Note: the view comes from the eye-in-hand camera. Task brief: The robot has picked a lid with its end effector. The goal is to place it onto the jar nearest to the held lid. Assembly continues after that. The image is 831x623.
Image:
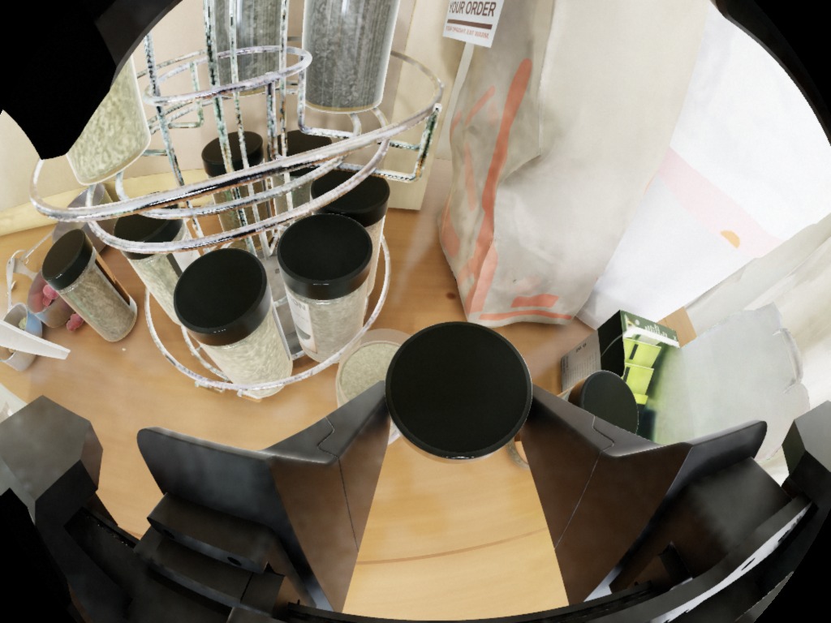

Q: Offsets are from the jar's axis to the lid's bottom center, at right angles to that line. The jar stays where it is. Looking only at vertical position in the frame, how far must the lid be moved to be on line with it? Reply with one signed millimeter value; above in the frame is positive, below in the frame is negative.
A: +17.0 mm
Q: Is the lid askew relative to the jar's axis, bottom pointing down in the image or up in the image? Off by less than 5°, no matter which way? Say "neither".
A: neither
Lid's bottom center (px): (456, 397)
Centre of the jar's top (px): (384, 381)
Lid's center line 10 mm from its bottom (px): (459, 386)
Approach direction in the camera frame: [-0.20, 0.52, 0.83]
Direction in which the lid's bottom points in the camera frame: [0.02, 0.56, 0.83]
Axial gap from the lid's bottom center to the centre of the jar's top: 38.4 mm
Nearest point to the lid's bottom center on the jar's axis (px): (396, 345)
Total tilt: 13.2°
